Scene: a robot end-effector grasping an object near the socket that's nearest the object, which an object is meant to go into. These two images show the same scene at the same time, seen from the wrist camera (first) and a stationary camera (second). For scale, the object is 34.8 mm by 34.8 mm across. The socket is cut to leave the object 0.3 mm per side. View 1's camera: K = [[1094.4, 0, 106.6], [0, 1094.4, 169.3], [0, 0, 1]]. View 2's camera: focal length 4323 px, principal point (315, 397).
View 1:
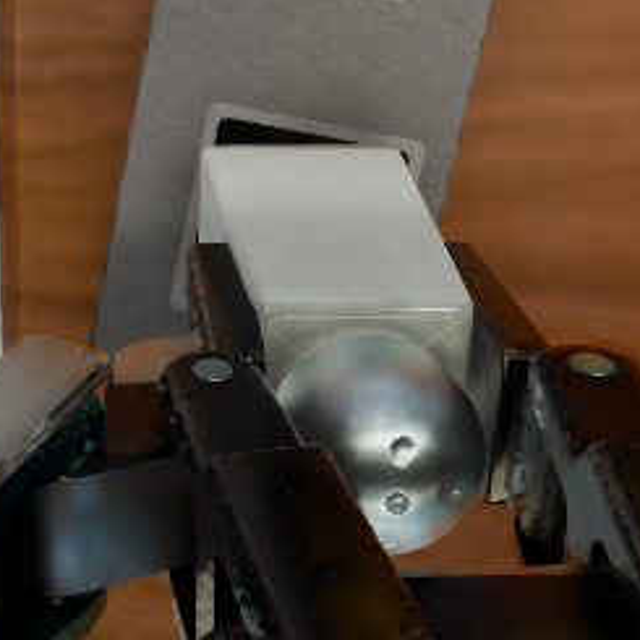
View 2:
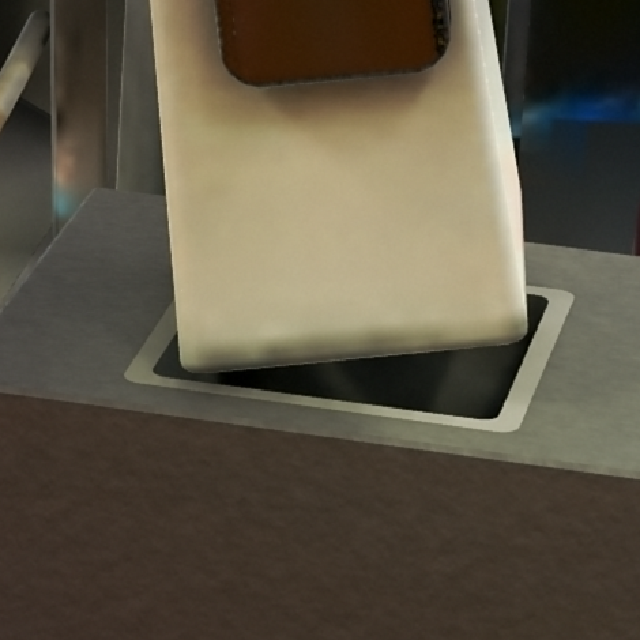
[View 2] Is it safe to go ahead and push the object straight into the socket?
No. Swing the object's back end 10° right and 5° farther from the camera, pivoting on its leading end. Twist it 10° clockwise, as seen from its back end. Then guide it straight in.
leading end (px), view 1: (294, 234)
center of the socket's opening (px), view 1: (295, 227)
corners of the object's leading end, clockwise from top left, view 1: (200, 143), (398, 142), (383, 319), (197, 320)
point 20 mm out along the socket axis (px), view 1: (303, 252)
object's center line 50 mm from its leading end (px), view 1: (347, 374)
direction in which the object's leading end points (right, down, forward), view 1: [0.01, -0.33, 0.94]
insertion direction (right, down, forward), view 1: [0.10, -0.16, 0.98]
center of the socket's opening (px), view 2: (355, 334)
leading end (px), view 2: (357, 286)
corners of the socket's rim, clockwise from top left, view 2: (226, 254), (551, 296), (496, 421), (148, 375)
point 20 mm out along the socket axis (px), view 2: (368, 152)
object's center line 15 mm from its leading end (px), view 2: (340, 154)
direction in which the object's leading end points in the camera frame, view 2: [0.12, 0.88, 0.46]
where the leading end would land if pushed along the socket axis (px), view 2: (354, 333)
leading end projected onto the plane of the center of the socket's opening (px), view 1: (292, 227)
